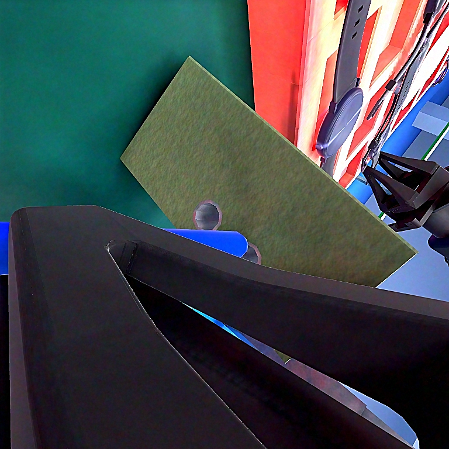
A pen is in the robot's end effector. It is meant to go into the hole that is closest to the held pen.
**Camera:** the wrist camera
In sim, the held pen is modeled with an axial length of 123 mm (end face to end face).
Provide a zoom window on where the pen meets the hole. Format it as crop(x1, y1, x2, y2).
crop(190, 150, 310, 270)
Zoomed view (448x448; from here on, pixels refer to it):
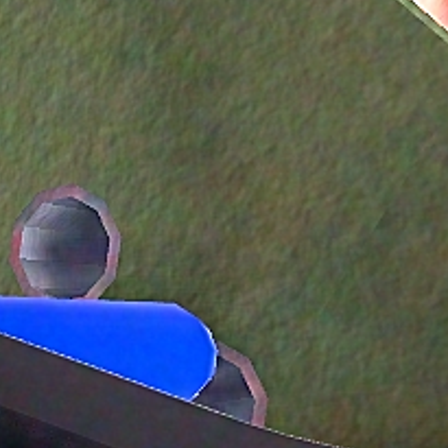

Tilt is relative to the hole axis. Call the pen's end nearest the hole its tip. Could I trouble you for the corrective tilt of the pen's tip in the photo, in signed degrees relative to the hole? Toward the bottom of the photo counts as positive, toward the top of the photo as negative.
-3°

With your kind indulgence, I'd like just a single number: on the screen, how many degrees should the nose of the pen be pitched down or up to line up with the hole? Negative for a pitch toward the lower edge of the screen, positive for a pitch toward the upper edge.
+3°

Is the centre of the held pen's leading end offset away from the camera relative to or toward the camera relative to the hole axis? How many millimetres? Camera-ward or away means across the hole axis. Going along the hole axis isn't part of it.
toward, 3.4 mm

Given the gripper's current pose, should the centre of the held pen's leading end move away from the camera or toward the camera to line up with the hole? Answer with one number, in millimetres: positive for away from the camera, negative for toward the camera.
3.4
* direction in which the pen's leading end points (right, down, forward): [0.67, 0.04, 0.74]
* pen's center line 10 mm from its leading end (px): (96, 357)

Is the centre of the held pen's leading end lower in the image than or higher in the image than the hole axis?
higher
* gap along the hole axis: 9.0 mm
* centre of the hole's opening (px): (202, 407)

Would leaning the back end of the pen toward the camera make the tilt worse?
No

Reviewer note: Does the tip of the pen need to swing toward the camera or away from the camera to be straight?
The tip needs to swing 15° away from the camera.
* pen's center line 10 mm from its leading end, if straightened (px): (127, 360)
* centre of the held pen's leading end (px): (188, 356)
